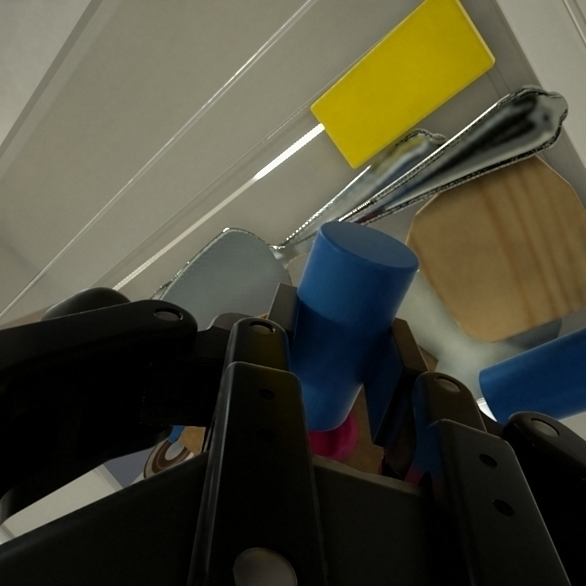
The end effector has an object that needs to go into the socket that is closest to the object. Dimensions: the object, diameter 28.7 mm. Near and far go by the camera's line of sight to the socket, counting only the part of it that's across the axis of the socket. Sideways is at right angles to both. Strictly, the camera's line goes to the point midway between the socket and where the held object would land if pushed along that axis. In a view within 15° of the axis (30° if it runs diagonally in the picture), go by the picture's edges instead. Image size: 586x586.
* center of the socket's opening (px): (312, 414)
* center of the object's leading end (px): (305, 398)
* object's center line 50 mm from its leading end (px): (360, 267)
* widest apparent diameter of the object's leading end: 88 px
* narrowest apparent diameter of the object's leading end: 57 px
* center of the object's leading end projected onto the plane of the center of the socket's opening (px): (297, 408)
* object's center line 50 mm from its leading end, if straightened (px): (391, 294)
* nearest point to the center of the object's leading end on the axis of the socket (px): (321, 404)
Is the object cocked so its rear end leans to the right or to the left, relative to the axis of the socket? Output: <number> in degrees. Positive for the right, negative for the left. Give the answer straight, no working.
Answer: -13
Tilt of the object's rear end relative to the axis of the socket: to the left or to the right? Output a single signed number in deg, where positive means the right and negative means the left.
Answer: -13
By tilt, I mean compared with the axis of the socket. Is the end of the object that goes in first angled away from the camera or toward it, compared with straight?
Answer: toward
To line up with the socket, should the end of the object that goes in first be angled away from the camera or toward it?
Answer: away
